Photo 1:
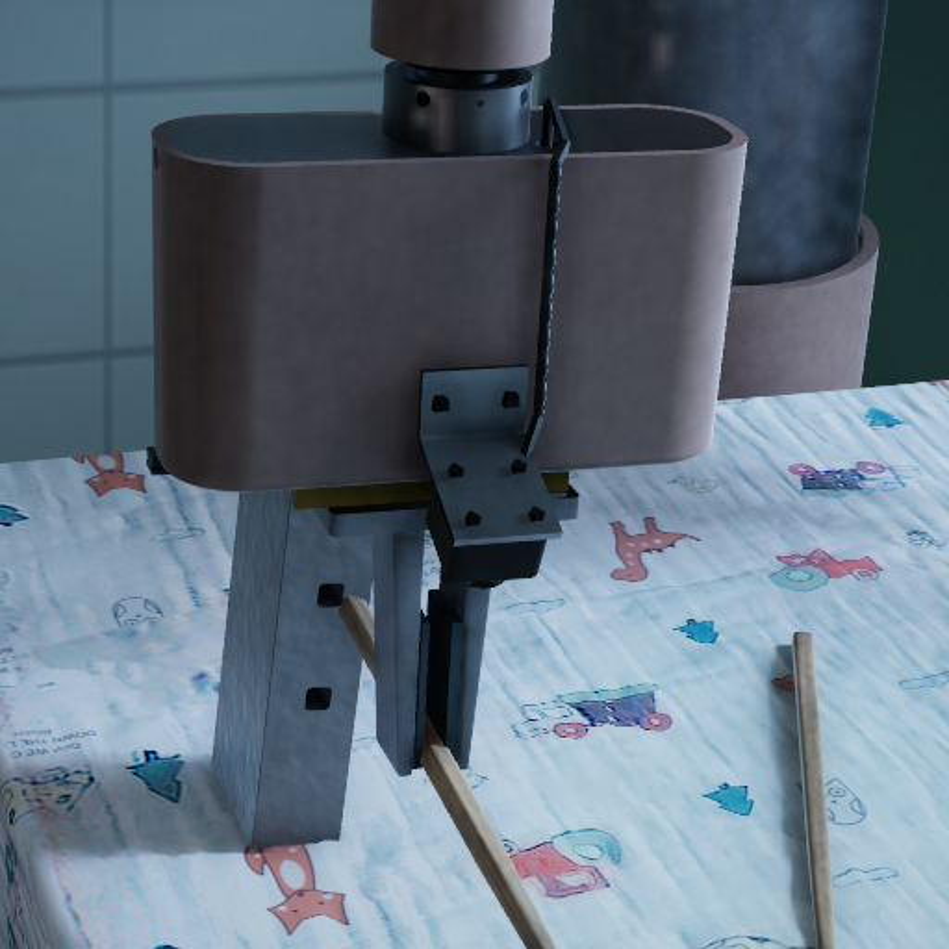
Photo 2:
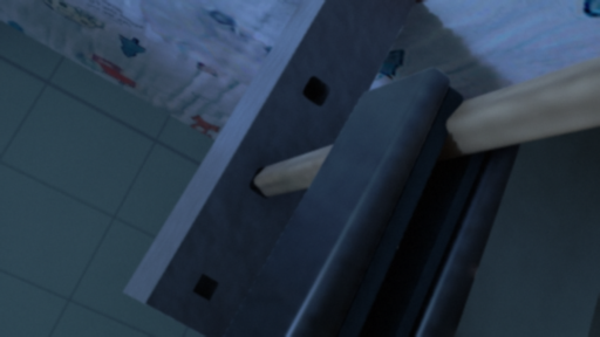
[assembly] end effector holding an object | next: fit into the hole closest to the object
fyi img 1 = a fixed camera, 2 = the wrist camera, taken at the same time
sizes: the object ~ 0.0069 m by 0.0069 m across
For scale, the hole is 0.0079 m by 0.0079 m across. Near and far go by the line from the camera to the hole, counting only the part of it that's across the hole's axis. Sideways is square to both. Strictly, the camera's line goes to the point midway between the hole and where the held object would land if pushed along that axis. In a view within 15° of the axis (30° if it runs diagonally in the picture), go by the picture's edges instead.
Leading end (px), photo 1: (349, 603)
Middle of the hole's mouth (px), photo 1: (330, 595)
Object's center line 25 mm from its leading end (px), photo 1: (373, 645)
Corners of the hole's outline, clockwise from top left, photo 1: (319, 583), (345, 582), (342, 606), (316, 607)
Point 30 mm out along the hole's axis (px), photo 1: (360, 644)
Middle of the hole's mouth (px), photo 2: (264, 183)
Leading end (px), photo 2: (265, 182)
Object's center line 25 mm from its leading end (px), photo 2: (302, 172)
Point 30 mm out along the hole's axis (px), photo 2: (304, 170)
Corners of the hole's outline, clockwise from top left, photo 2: (260, 165), (281, 179), (269, 201), (247, 187)
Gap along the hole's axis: 10 mm
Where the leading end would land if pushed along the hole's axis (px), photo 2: (253, 186)
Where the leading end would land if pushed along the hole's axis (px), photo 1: (339, 587)
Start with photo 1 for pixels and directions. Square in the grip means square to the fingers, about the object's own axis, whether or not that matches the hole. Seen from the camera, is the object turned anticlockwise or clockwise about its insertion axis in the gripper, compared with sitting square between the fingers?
Clockwise
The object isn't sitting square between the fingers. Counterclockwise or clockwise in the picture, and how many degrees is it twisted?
Clockwise, 19°
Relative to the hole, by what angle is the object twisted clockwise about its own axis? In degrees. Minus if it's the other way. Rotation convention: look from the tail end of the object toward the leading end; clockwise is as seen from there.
15
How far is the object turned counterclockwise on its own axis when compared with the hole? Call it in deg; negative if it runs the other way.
-15
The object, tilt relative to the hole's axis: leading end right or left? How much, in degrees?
1 deg right
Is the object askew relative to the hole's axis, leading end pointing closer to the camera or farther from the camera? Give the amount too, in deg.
1 deg farther
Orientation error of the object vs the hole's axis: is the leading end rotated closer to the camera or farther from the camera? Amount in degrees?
1 deg farther
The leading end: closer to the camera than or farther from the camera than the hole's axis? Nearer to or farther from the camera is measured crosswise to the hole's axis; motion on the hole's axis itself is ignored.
Closer
